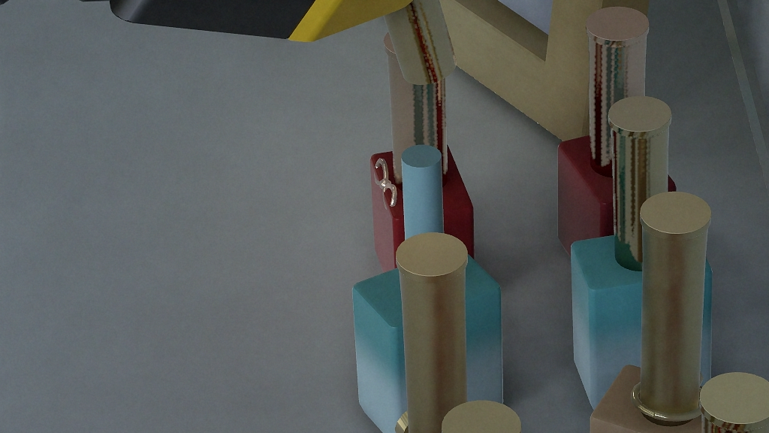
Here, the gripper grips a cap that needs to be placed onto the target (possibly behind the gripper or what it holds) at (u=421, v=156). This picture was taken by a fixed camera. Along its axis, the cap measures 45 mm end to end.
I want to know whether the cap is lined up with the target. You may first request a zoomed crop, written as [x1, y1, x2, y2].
[330, 0, 610, 280]
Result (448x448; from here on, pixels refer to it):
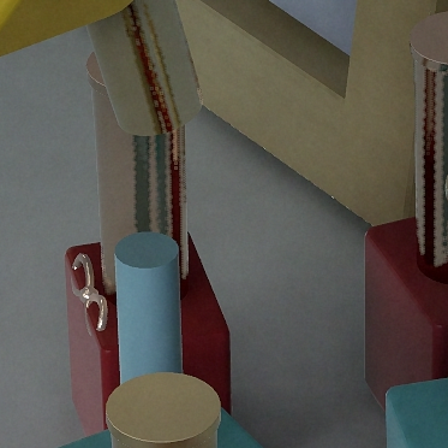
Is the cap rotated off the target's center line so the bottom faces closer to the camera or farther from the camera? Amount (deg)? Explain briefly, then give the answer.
If it were straight, the cap would be seen about 57° from end-on
It's seen about 57° from end-on
Its rear end leans 57 - 57 = 0°
Final answer: 0°
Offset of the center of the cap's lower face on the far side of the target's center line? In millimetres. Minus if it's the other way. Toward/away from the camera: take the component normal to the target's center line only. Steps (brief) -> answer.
Bottom at (160,109), target at (146,250)
Gap along the axis ≈ 27.2 mm
Pushed straight on, it lands at (165,268)
Its miss has a component of 19.2 px closer to the camera
Scale that way ≈ 3.97 px/mm
Offset = 19.2 / 3.97 = 4.8 mm
Final answer: -4.8
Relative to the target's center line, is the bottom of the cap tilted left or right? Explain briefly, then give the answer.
Bottom at (160,109)
10 mm back along its center line: (142,50)
If it were straight, that would be at (157,48)
The difference has a component of 15.8 px left
At about 7.22 px/mm, that's 15.8 / 7.22 = 2.2 mm
Its rear end leans asin(2.2 / 10) = 13° that way, so its bottom points right
Final answer: Right
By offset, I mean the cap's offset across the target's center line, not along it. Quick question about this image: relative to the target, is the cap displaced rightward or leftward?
It's displaced rightward.
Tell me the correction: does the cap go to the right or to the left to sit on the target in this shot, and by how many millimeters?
To the left, 2.7 millimeters
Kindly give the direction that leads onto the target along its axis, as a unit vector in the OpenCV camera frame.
[0.04, 0.81, 0.59]
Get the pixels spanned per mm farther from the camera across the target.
3.9
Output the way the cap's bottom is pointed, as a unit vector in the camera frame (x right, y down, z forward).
[0.26, 0.77, 0.59]
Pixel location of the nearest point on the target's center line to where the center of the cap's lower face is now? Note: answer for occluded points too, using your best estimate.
(140,91)
